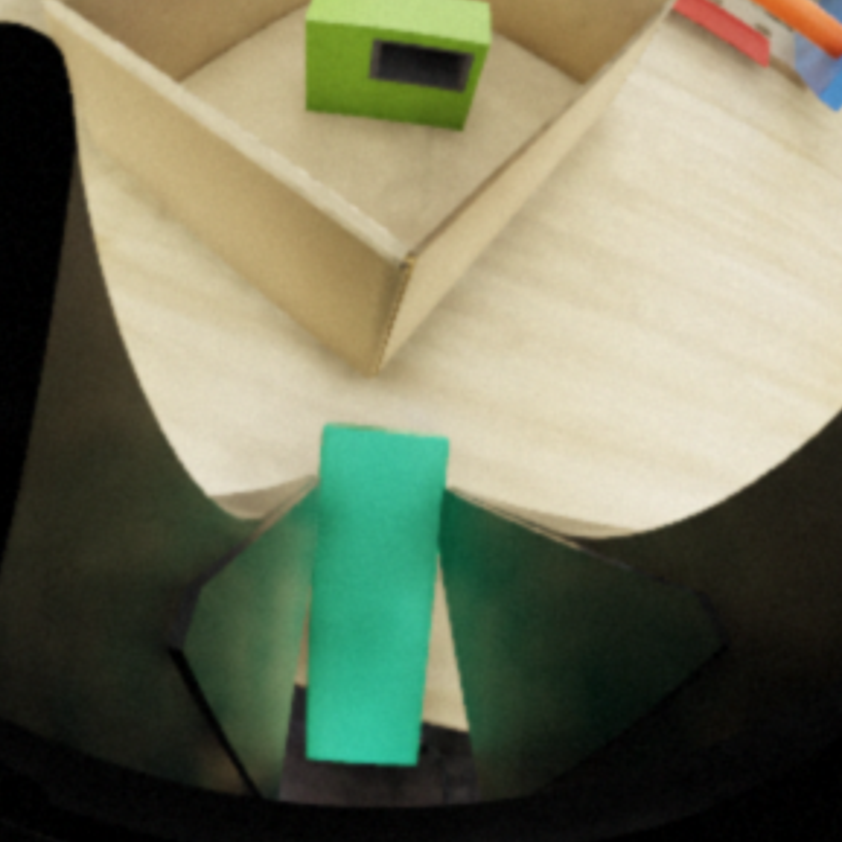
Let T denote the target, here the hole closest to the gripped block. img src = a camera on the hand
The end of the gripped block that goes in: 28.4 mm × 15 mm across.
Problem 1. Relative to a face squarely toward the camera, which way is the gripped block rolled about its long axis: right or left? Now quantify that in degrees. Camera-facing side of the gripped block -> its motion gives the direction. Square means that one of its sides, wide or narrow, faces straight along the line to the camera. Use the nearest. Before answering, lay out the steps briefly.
Across its leading end, its midline runs from (324, 422) to (446, 435)
Square to the camera, that would run from (325, 422) to (446, 435)
So it's rolled about 2° right
Final answer: Right, 2°

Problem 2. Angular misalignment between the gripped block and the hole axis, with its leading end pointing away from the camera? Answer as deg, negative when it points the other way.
-18

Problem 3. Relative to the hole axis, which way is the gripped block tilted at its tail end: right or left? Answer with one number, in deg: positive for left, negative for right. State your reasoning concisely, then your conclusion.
Leading end at (385, 429)
50 mm back along its center line: (369, 625)
If it were straight, that would be at (373, 645)
The difference has a component of 5.4 px left
At about 4.33 px/mm, that's 5.4 / 4.33 = 1.2 mm
Its tail end leans asin(1.2 / 50) = 1° that way, so its leading end points right
Final answer: 1

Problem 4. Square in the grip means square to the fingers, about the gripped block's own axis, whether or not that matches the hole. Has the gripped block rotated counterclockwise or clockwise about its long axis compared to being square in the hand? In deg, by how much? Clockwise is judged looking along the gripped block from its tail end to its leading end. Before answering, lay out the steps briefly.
Across its leading end, its midline runs from (324, 422) to (446, 435)
Square in the fingers, that would run from (324, 423) to (445, 434)
So it's rolled about 2° counterclockwise
Final answer: Counterclockwise, 2°

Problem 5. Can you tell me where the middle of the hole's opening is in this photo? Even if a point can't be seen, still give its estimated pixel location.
(420, 66)

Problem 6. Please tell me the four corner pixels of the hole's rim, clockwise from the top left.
(380, 42), (466, 55), (457, 88), (376, 77)

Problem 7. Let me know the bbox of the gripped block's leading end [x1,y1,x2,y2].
[322, 420, 450, 438]

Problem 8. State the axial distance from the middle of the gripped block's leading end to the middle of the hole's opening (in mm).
124.0 mm

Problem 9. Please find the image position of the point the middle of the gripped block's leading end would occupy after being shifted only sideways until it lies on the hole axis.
(386, 429)
